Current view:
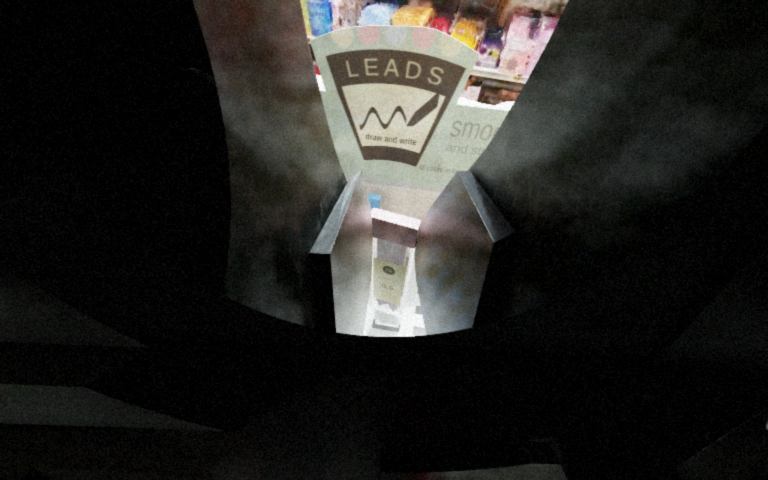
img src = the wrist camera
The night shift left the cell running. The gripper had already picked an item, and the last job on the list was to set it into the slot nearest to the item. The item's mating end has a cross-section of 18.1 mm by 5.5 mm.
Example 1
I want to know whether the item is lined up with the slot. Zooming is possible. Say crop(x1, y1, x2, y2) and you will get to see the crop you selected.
crop(320, 250, 430, 360)
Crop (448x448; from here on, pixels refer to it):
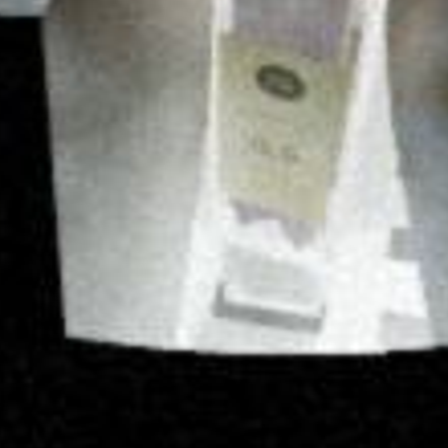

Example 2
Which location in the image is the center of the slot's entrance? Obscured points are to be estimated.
(269, 308)

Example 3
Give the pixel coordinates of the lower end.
(271, 240)

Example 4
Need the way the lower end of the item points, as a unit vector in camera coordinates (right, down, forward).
[-0.03, 0.63, 0.78]

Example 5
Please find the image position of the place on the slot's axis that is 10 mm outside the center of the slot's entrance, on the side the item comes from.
(270, 286)

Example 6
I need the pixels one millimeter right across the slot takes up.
6.4

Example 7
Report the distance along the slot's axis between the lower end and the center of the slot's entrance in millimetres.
27.6 mm

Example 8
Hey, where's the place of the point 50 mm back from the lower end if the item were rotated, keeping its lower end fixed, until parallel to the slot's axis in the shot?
(285, 51)

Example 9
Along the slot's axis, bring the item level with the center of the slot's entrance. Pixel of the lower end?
(267, 306)

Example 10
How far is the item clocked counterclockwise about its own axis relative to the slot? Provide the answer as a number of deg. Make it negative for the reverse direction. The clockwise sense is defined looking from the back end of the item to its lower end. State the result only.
-9

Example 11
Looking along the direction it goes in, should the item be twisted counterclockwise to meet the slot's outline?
Yes.

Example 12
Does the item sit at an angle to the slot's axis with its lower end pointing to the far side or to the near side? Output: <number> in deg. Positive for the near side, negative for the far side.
+3

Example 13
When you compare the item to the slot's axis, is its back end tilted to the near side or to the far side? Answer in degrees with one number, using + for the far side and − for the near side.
+3
